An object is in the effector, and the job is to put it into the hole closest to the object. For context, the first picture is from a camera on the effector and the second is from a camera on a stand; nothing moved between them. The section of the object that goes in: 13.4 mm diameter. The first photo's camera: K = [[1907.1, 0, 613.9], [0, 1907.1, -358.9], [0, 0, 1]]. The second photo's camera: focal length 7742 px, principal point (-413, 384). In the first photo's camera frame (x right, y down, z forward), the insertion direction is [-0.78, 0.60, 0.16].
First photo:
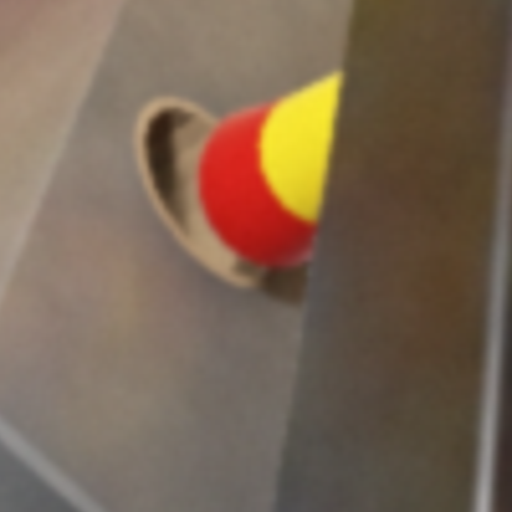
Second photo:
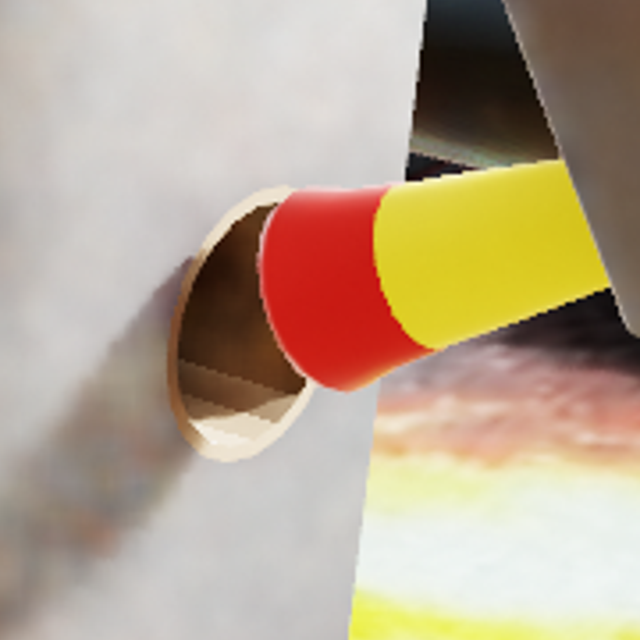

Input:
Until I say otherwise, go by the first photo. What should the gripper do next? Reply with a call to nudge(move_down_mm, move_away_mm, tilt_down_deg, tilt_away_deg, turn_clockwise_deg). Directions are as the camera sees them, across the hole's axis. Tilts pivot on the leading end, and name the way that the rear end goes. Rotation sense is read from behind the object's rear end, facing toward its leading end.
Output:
nudge(-2.5, 2.4, -3, 26, 0)
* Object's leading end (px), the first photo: (258, 193)
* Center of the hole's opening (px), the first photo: (212, 190)
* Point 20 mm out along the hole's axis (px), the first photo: (391, 58)
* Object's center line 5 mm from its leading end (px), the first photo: (290, 174)
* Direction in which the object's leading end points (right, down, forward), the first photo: [-0.64, 0.49, 0.59]
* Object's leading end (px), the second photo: (303, 296)
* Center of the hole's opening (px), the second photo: (255, 324)
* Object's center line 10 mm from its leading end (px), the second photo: (433, 262)
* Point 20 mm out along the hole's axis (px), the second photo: (504, 400)
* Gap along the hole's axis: 5 mm
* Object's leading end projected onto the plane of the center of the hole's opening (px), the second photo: (247, 279)
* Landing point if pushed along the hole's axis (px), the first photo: (217, 223)

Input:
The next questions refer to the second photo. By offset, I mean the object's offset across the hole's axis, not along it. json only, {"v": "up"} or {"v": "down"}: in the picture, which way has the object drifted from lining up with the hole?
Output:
{"v": "up"}

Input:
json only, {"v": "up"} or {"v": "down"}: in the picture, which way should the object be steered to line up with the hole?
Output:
{"v": "down"}
